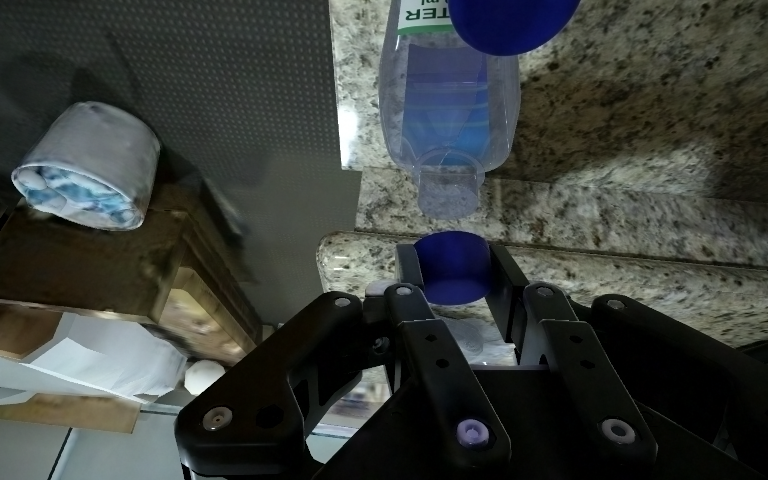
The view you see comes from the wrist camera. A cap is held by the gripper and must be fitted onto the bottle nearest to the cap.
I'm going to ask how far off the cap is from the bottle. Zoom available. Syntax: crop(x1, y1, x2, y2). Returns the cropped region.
crop(330, 130, 520, 320)
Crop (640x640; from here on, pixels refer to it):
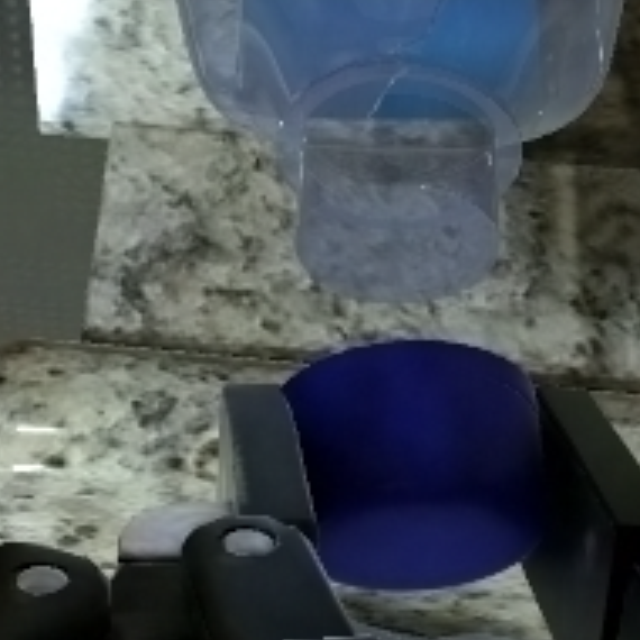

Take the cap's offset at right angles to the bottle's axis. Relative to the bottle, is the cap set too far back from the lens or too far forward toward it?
Too far back from the lens, 2 mm.

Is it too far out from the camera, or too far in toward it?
Too far out from the camera, 2 mm.

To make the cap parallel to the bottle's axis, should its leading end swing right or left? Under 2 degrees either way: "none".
right
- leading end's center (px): (401, 406)
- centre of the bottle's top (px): (395, 247)
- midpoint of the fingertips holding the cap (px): (394, 459)
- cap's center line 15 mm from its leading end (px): (411, 521)
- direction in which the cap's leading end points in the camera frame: [0.00, -0.85, 0.52]
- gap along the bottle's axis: 21 mm
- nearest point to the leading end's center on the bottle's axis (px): (393, 396)
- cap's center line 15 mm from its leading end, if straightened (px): (399, 522)
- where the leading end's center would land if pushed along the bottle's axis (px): (403, 258)
